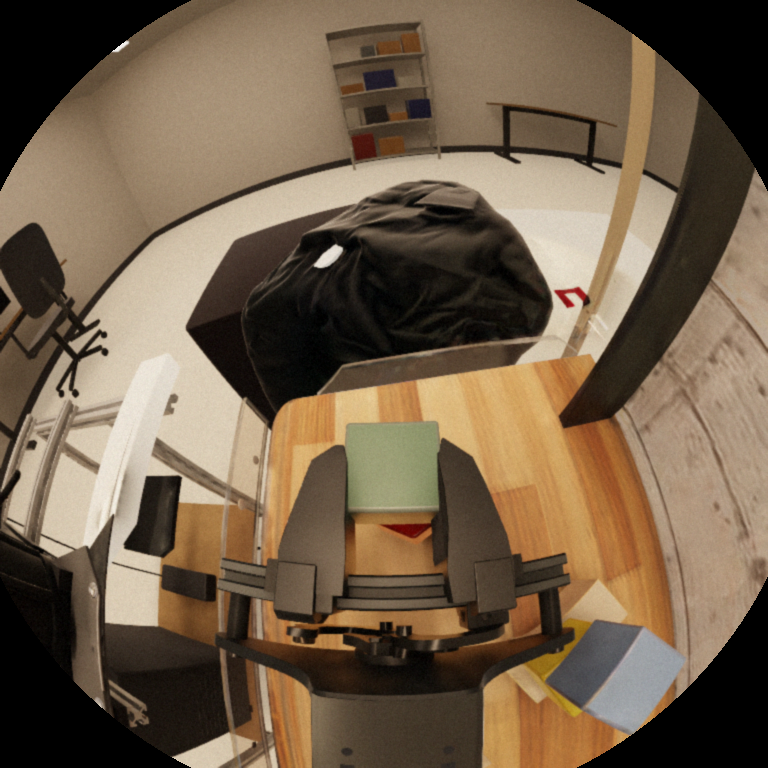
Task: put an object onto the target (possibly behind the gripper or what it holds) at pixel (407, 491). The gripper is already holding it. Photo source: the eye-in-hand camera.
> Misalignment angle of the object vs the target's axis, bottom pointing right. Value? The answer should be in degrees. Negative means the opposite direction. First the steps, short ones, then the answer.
Bottom at [393, 487]
20 mm back along its center line: [391, 472]
If it were straight, that would be at [385, 470]
The difference has a component of 4.9 px right
At about 3.13 px/mm, that's 4.9 / 3.13 = 1.6 mm
Its back end leans asin(1.6 / 20) = 5° that way, so its bottom points left
=> -5
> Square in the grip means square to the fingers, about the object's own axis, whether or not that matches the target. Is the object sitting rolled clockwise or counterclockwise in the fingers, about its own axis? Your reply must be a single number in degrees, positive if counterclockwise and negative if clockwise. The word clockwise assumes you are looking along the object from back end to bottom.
0
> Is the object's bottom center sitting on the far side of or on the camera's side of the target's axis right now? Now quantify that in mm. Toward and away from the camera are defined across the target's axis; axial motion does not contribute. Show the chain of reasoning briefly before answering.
Bottom at [393, 487], target at [407, 491]
Gap along the axis ≈ 19.8 mm
Pushed straight on, it lands at [399, 499]
Its miss has a component of 5.0 px towards the camera
Scale that way ≈ 2.13 px/mm
Offset = 5.0 / 2.13 = 2.3 mm
=> 2.3 mm to the camera's side
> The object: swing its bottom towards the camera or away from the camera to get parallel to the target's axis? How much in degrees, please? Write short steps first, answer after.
If it were straight, the object would be seen about 18° from end-on
It's seen about 14° from end-on
Its back end leans 18 - 14 = 4° towards the camera, so its bottom points away from the camera
=> 4° towards
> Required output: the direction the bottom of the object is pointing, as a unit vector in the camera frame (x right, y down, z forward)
[0.06, 0.56, 0.82]
